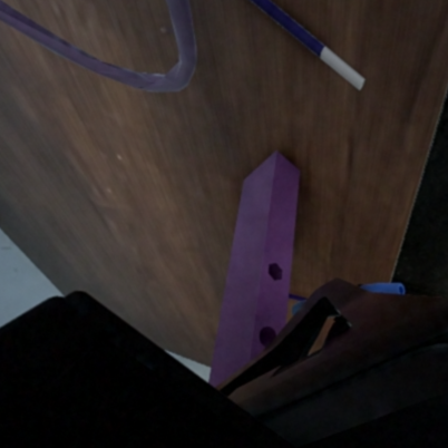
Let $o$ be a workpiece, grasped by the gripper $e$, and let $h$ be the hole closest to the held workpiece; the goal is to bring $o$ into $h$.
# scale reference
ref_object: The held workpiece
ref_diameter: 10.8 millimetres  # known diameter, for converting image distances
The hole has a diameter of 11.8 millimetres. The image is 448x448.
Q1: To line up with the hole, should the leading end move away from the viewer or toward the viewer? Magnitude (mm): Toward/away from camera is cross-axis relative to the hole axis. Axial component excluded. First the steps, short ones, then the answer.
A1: Leading end at (298, 311), hole at (268, 337)
Gap along the axis ≈ 30.4 mm
Pushed straight in, it lands at (260, 323)
Its miss has a component of 4.2 px toward the viewer
Scale that way ≈ 1.51 px/mm
Offset = 4.2 / 1.51 = 2.8 mm
Answer: Away, 2.8 mm
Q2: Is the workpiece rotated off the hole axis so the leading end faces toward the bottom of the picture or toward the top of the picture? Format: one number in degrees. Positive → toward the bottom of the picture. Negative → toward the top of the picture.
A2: -3
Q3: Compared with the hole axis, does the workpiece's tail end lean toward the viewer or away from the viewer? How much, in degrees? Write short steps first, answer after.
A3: Leading end at (298, 311)
50 mm back along its center line: (390, 292)
If it were straight, that would be at (396, 281)
The difference has a component of 6.8 px toward the viewer
At about 1.26 px/mm, that's 6.8 / 1.26 = 5.4 mm
Its tail end leans asin(5.4 / 50) = 6° that way, so its leading end points away from the viewer
Answer: Toward, 6 degrees
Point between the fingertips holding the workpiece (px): (340, 303)
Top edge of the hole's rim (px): (265, 326)
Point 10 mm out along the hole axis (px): (280, 334)
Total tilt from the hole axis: 7 degrees
